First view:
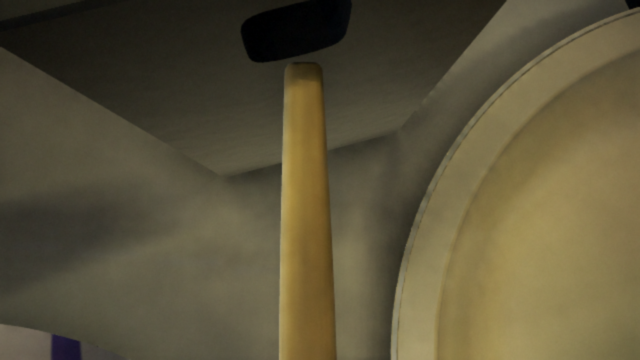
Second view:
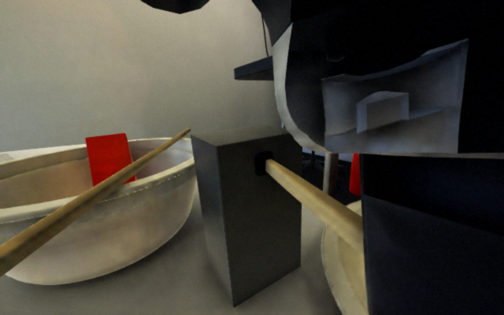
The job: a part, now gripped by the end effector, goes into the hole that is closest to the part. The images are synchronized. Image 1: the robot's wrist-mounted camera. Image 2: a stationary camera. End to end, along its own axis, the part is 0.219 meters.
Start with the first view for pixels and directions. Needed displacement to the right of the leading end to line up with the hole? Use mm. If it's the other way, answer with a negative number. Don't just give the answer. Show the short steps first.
Leading end at (303,71), hole at (297,32)
Gap along the axis ≈ 3.7 mm
Pushed straight in, it lands at (292,32)
Its miss has a component of 4.0 px to the left
Scale that way ≈ 11.17 px/mm
Offset = 4.0 / 11.17 = 0.4 mm
Answer: +0.4

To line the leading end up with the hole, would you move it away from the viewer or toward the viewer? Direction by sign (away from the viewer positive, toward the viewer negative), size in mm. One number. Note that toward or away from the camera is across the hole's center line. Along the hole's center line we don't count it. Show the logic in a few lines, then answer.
The first view: leading end at (303,71), hole at (297,32)
The second view: leading end at (268,165), hole at (264,163)
Let g be the gap along the axis, d the offset away from the first view's camera, and s the offset to the right in the first view
s ≈ -0.4 mm
In the first view it looks 3.3 mm out along the axis: 0.91 g + 0.41 d = 3.3
In the second view it looks 0.0 mm across the axis (down is positive): 0.82 d - 0.57 s = 0.0
Solving: g = 3.8 mm, d = -0.3 mm
Answer: +0.3

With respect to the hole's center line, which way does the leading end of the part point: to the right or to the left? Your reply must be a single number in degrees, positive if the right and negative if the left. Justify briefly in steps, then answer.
Leading end at (303,71)
10 mm back along its center line: (305,184)
If it were straight, that would be at (333,180)
The difference has a component of 28.0 px to the left
At about 11.62 px/mm, that's 28.0 / 11.62 = 2.4 mm
Its rear end leans asin(2.4 / 10) = 14° that way, so its leading end points to the right
Answer: +14
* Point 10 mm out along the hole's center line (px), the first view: (326,138)
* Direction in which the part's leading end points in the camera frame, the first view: [-0.02, -0.99, 0.12]
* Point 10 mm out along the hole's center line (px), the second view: (279,169)
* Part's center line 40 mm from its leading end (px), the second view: (336,216)
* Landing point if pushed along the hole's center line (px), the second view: (263,163)
